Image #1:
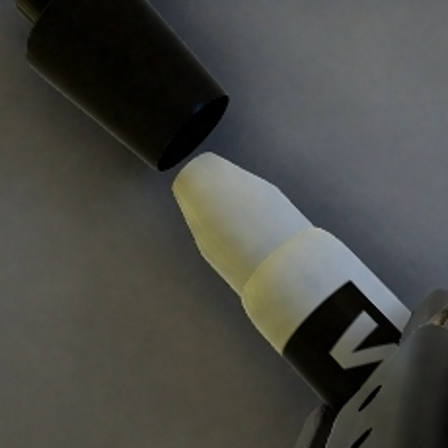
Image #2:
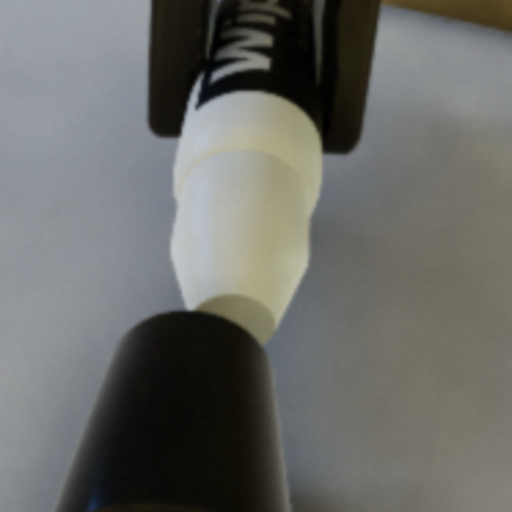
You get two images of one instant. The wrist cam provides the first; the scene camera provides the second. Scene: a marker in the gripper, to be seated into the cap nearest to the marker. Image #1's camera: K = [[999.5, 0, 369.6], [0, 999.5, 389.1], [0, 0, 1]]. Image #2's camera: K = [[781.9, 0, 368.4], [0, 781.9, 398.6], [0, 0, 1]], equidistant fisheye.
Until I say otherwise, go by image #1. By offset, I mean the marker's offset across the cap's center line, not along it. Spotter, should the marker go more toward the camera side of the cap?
No

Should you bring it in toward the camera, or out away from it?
Out away from it

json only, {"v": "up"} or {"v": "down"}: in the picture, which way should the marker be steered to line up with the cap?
{"v": "up"}

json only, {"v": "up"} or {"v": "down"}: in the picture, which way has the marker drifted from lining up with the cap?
{"v": "down"}

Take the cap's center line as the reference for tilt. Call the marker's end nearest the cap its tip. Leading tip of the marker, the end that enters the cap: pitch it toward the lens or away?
Toward the lens
